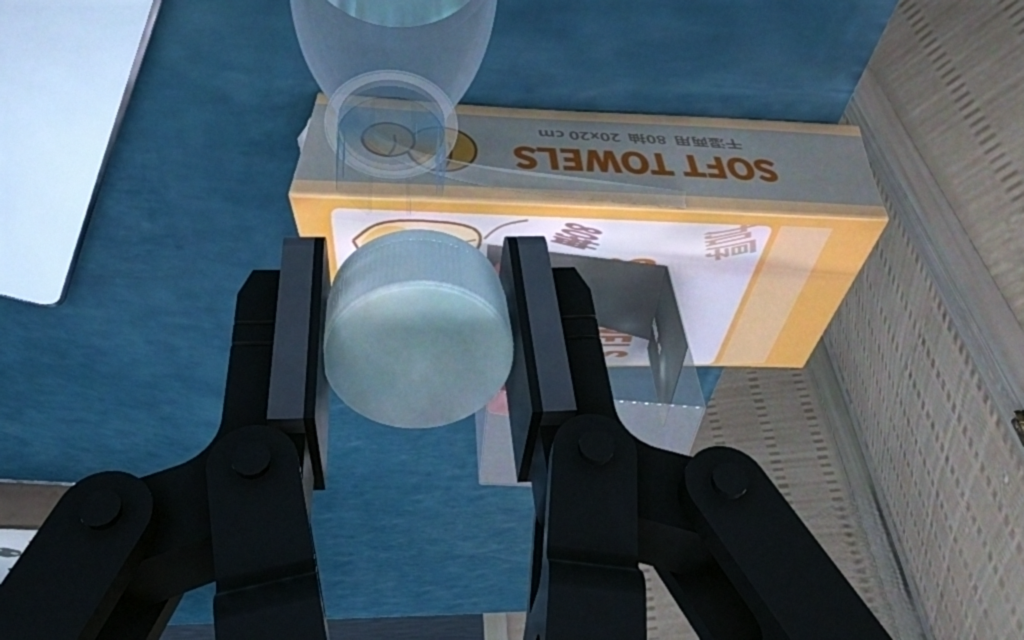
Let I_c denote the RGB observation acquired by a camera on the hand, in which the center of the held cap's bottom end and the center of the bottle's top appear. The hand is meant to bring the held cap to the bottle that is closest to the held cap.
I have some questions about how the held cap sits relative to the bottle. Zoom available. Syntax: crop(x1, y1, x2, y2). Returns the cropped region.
crop(110, 0, 630, 520)
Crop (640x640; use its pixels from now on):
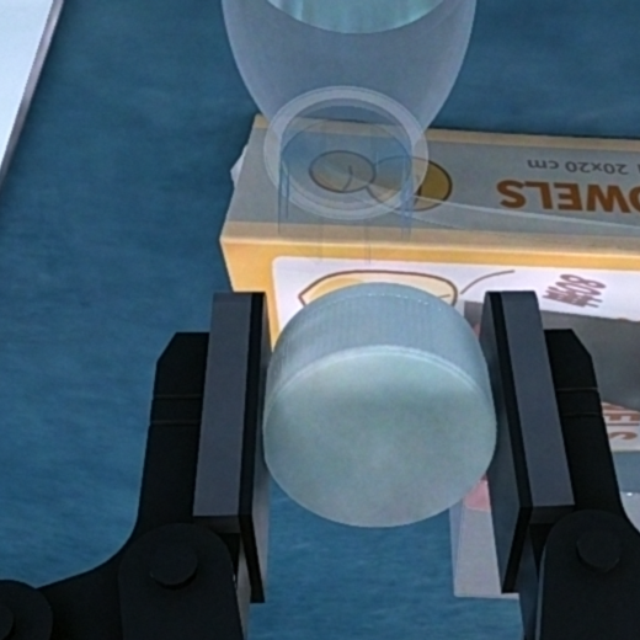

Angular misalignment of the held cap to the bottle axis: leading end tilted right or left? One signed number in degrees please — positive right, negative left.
-1

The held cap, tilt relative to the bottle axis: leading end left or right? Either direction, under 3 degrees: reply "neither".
neither

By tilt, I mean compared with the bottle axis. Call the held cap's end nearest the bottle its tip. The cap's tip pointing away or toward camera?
away

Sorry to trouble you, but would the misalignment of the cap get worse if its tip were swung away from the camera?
Yes

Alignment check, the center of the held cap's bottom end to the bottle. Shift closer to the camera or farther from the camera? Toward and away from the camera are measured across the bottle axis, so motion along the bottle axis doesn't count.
Farther

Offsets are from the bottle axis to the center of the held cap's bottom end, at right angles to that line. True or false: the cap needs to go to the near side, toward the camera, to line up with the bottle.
False
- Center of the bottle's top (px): (345, 219)
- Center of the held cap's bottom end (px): (378, 372)
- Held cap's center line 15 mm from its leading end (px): (381, 437)
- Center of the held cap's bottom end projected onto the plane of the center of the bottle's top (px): (375, 154)
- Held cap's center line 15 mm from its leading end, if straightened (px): (379, 456)
